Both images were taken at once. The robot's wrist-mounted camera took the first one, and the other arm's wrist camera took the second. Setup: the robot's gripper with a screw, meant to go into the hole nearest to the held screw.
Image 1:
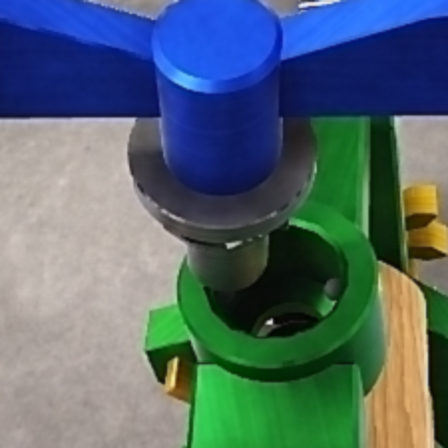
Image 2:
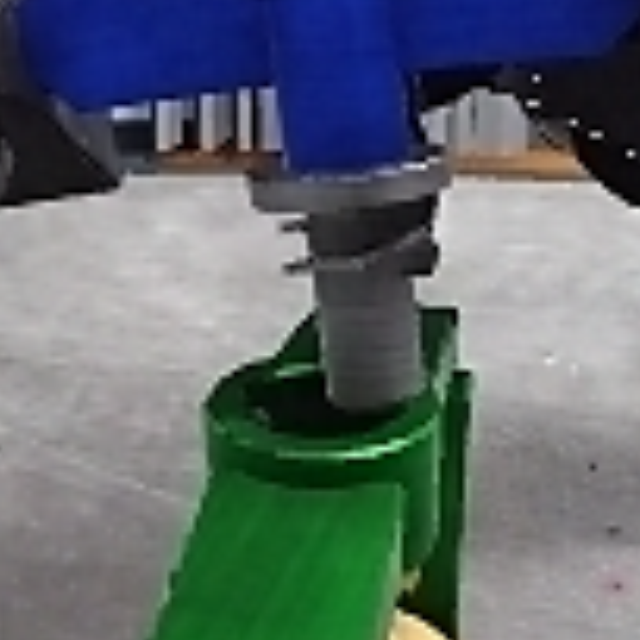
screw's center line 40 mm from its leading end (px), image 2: (338, 79)
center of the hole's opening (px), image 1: (275, 275)

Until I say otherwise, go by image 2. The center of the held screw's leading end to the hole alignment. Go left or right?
left

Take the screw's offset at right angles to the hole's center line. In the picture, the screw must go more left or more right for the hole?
More left
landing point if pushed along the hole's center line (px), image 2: (377, 411)
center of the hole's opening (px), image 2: (323, 399)
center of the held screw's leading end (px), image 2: (377, 401)

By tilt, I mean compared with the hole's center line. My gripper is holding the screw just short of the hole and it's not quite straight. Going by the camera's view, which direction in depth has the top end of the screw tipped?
Away from the camera

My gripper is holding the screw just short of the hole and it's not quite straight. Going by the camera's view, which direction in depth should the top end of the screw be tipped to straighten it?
Toward the camera
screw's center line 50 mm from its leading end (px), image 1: (217, 47)

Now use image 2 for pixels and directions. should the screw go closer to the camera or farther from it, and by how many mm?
farther from the camera, 3.1 mm

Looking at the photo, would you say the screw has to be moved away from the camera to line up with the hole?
Yes
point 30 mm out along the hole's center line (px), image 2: (324, 170)
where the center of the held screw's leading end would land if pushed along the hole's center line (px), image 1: (228, 264)
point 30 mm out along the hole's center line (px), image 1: (244, 143)
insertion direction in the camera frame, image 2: [-0.03, 0.81, 0.59]

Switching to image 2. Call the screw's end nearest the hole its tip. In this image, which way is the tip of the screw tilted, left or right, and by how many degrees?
Right, 8 degrees
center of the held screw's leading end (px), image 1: (227, 259)

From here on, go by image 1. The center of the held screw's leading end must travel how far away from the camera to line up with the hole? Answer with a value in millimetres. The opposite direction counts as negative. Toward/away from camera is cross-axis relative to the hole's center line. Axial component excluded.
-4.0

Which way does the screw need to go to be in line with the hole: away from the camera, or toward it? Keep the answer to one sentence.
It needs to go toward the camera.
